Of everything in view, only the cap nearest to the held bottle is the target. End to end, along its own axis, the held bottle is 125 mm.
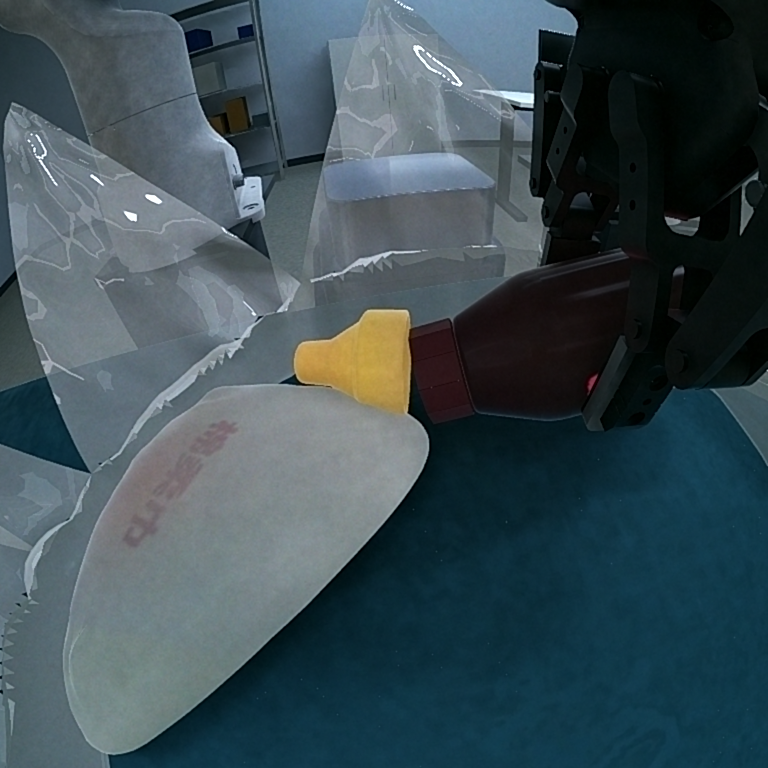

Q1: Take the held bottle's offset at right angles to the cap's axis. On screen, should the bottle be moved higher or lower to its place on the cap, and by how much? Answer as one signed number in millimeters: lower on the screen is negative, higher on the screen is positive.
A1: +4.4 mm
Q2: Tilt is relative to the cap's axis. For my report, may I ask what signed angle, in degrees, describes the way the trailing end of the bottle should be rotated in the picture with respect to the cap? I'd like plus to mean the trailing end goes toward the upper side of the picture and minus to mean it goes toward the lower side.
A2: -16°
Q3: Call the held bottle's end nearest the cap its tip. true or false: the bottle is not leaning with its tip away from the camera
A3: false
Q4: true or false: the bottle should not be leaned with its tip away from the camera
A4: true
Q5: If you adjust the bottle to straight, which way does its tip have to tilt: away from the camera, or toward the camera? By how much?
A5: Toward the camera, 8 degrees
